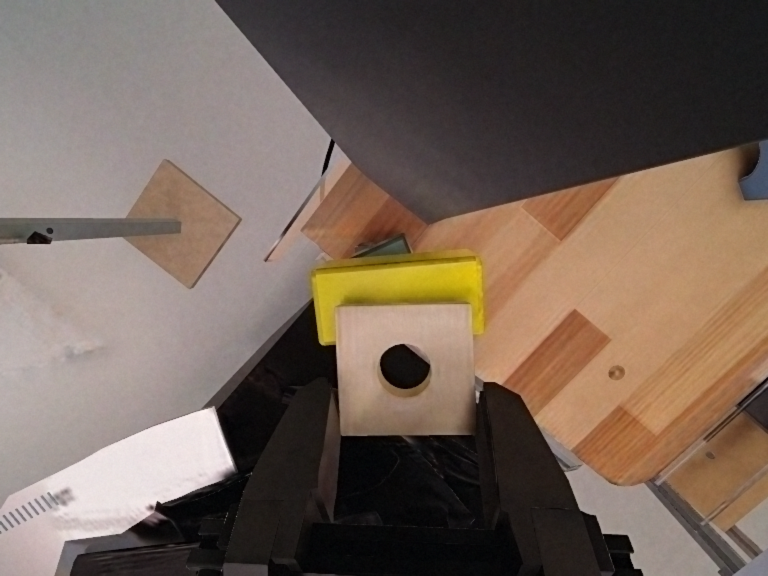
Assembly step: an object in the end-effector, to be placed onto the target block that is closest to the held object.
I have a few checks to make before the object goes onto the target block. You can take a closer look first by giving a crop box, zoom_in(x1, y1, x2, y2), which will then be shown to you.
zoom_in(280, 130, 630, 480)
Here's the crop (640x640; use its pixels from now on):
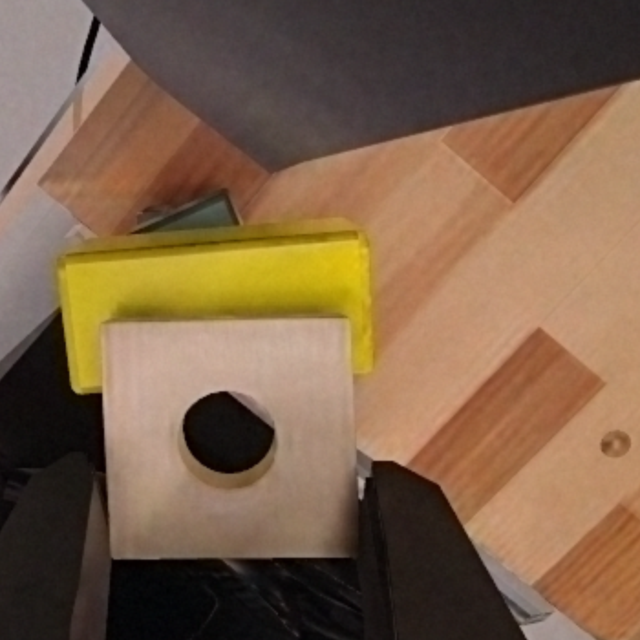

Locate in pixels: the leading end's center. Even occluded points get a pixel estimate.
[230, 425]

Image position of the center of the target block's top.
[215, 315]

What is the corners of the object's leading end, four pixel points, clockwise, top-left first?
[110, 318], [344, 309], [352, 535], [119, 537]

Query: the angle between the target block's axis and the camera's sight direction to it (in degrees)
13°

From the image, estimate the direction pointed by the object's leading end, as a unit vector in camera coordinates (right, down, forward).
[0.08, -0.03, 1.00]

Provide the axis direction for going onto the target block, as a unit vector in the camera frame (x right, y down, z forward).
[0.06, -0.18, 0.98]

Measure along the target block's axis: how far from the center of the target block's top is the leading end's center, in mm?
Unclear when looking along the axis: roughly 0 to 11 mm. A look from the side would help.

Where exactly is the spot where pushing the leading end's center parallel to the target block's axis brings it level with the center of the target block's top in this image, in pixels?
[230, 414]

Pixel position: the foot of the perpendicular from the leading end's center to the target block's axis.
[214, 322]

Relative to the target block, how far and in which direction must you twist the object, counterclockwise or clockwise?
Twist it 2° counterclockwise.

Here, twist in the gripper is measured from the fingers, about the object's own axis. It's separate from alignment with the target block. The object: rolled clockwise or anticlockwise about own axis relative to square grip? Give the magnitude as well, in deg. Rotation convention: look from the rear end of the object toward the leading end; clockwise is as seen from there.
anticlockwise, 1°

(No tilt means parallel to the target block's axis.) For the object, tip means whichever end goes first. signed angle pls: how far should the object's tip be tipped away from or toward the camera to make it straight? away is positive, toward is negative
-9°

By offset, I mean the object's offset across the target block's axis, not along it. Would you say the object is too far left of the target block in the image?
No

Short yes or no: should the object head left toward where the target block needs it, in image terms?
Yes

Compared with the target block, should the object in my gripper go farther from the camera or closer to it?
It should go closer to the camera.

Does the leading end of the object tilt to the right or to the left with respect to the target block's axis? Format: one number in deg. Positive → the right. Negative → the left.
2
